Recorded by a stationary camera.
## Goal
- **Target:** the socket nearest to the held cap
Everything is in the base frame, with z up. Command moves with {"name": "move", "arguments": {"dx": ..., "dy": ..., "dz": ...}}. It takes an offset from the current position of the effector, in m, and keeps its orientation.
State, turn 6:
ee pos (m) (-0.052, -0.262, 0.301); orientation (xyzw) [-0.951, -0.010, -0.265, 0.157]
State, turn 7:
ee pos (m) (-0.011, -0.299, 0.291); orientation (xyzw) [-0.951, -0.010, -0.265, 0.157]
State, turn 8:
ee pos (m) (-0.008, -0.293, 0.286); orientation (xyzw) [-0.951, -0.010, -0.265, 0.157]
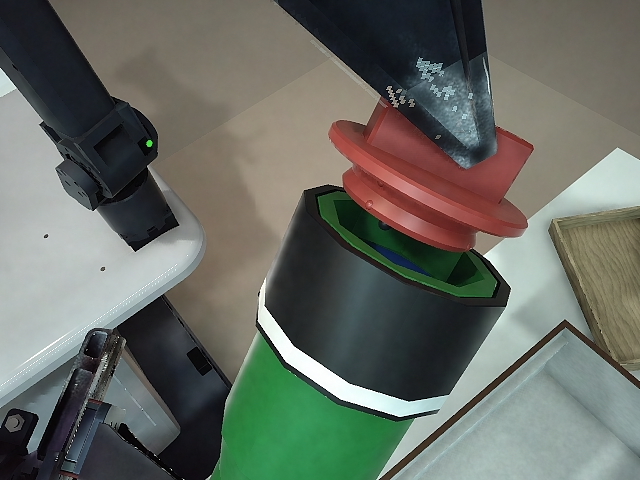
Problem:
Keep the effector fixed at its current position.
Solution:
{"name": "move", "arguments": {"dx": 0.000, "dy": 0.000, "dz": 0.000}}
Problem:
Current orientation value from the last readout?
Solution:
[-0.951, -0.010, -0.265, 0.157]
